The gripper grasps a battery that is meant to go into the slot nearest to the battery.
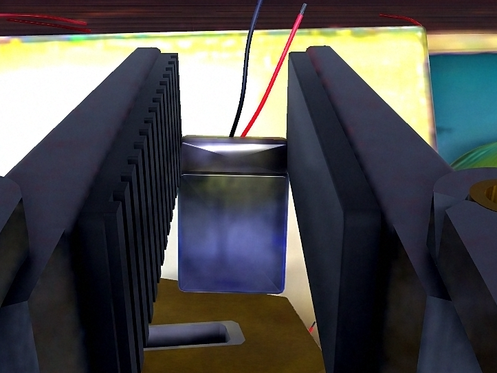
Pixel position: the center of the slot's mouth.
(169, 336)
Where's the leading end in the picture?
(231, 289)
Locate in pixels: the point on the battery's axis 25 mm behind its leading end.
(234, 159)
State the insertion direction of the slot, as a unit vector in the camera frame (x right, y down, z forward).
[-0.02, 0.97, 0.24]
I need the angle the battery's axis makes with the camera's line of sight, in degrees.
67
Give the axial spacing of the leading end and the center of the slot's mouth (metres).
0.011
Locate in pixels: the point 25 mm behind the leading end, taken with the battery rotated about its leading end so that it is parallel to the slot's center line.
(234, 159)
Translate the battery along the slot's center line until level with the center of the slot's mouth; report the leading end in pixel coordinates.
(230, 341)
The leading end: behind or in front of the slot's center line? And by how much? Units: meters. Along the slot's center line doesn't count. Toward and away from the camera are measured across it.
0.003 m in front
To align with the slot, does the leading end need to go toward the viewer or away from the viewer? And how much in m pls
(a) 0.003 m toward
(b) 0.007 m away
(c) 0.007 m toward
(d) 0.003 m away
d
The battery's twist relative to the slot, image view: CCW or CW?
CW
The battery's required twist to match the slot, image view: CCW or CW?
CCW
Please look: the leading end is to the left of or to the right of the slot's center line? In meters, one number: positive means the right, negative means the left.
0.012
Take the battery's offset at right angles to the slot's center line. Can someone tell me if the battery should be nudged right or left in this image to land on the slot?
It should be nudged left.
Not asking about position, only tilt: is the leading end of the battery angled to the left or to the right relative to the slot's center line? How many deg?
0°
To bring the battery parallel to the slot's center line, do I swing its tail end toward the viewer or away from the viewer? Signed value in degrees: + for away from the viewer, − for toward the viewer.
1
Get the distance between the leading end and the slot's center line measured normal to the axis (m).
0.012
